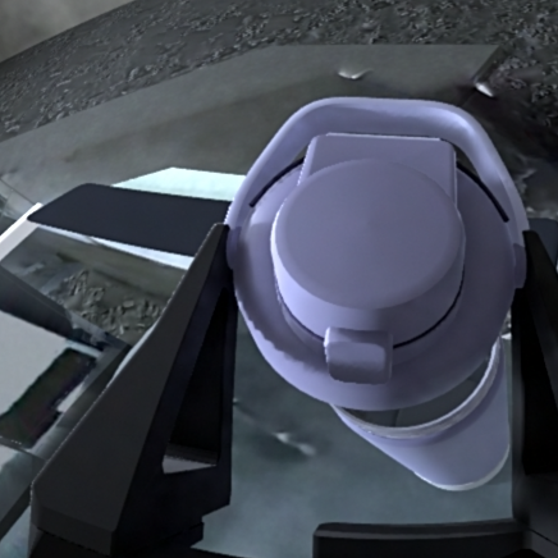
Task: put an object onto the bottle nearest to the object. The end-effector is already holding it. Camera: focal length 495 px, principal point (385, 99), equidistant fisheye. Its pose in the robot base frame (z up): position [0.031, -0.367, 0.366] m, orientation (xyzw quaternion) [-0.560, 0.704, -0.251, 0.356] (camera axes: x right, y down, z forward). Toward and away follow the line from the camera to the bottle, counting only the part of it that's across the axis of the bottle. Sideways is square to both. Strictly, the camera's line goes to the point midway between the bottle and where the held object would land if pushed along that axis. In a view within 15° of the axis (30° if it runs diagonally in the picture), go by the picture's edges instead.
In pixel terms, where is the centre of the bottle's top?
(401, 341)
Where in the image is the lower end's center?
(375, 287)
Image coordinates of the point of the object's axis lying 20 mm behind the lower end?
(374, 247)
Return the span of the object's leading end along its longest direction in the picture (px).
257
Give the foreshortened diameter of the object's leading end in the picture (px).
220
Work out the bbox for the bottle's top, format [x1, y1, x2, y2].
[311, 261, 499, 433]
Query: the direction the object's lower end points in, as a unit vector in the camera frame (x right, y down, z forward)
[0.00, 0.77, 0.64]
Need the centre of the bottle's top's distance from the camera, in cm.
17.1 cm
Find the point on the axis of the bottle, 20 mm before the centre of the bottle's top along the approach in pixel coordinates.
(388, 317)
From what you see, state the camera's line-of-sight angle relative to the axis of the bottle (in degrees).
25
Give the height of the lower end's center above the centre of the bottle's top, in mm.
40
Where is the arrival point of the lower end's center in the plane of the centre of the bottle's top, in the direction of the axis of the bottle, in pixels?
(403, 341)
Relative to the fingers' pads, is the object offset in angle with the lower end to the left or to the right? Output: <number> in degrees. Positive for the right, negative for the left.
1
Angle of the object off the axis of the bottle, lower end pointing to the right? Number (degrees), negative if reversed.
-12
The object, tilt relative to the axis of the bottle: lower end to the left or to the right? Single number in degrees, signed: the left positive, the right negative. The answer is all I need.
12
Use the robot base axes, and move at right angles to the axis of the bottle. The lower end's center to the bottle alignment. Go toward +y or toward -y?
+y
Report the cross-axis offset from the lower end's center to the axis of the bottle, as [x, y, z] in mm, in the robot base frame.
[0.1, 0.7, 0.0]
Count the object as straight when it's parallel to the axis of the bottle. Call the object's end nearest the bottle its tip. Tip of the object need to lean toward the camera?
Yes
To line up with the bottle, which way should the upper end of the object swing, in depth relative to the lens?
Away from the lens
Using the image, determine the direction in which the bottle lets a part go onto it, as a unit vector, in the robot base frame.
[0.00, 0.00, -1.00]
